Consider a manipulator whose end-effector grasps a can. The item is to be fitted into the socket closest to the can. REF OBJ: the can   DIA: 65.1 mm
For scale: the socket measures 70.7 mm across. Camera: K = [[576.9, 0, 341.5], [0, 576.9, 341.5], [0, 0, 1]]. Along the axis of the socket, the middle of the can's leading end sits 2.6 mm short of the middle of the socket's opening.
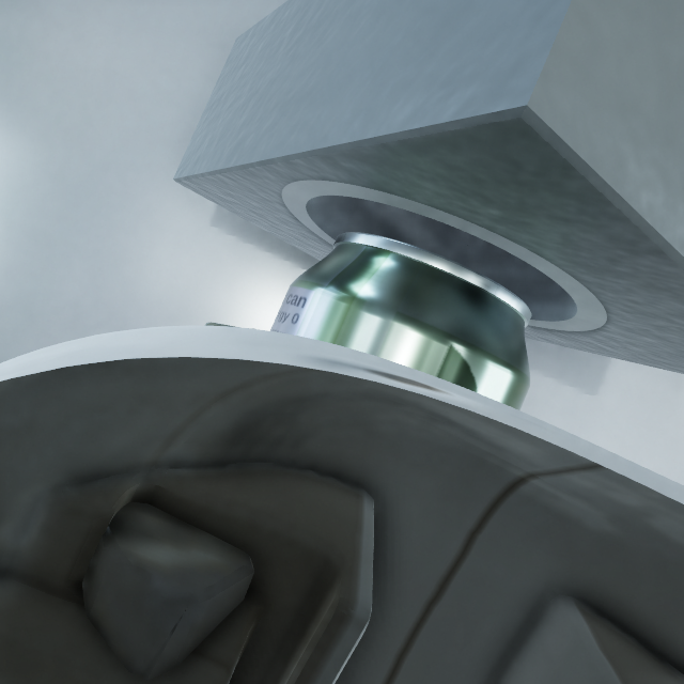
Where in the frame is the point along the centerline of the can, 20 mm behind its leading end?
(401, 348)

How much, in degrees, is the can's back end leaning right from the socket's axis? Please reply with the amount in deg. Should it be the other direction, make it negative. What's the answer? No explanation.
0

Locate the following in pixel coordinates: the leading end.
(431, 277)

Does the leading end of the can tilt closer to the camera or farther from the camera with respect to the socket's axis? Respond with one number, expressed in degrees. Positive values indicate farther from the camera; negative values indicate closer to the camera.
0

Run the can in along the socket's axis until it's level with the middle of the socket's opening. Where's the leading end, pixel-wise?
(435, 268)

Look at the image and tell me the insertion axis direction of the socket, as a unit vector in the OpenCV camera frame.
[0.40, -0.92, 0.04]

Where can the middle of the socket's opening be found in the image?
(435, 264)

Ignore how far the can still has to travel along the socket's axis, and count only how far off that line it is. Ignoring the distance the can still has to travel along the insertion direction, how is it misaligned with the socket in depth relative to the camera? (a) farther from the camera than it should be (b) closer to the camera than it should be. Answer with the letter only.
a

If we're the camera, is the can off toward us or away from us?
away from us

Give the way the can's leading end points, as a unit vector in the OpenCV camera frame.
[0.40, -0.92, 0.04]
